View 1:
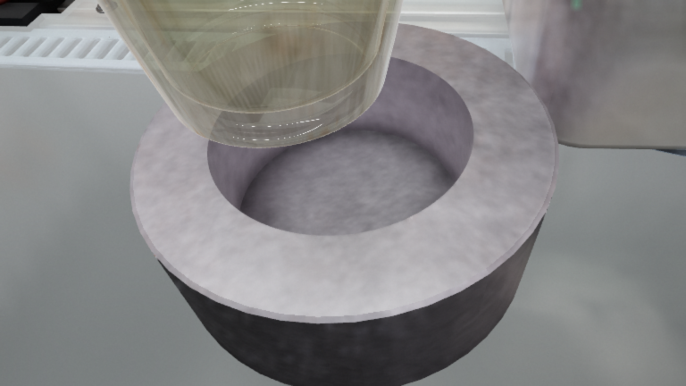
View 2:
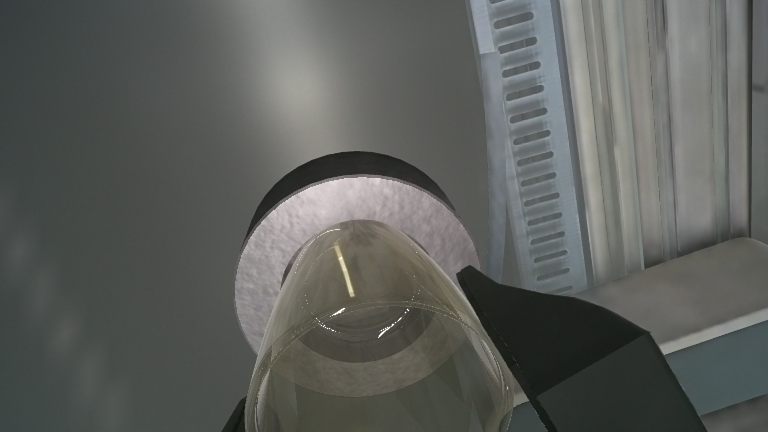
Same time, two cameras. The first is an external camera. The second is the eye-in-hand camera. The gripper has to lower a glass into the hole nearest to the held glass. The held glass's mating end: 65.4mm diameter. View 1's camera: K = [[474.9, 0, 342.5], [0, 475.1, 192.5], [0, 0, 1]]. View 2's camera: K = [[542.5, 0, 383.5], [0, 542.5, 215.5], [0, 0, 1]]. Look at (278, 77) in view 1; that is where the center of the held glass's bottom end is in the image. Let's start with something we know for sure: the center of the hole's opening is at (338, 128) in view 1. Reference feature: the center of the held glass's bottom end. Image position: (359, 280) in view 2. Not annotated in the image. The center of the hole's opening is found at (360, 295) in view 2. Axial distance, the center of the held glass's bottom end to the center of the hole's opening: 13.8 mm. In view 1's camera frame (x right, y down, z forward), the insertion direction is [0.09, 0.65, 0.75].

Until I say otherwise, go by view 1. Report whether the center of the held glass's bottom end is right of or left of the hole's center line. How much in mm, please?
Left, 12.9 mm
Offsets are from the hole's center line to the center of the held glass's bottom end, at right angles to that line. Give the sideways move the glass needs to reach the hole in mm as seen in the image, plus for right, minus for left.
+12.9 mm
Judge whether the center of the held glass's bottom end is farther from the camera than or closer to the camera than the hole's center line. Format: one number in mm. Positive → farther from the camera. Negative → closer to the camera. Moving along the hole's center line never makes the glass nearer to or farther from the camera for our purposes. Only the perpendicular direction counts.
7.2
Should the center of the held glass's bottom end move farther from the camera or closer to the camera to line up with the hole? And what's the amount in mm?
Closer, 7.2 mm
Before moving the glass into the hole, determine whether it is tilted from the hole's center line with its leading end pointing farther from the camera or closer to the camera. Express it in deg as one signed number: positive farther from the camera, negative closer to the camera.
-0.6
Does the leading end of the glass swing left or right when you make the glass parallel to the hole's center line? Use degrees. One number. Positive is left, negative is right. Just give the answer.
-1.6
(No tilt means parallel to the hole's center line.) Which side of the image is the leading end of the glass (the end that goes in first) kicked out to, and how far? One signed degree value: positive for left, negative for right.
1.6°
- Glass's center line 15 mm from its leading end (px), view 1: (267, 22)
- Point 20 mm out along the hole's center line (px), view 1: (329, 63)
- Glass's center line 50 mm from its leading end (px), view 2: (371, 353)
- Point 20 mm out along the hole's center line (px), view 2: (363, 319)
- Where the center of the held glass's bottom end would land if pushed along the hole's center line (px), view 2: (357, 265)
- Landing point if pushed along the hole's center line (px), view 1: (288, 119)
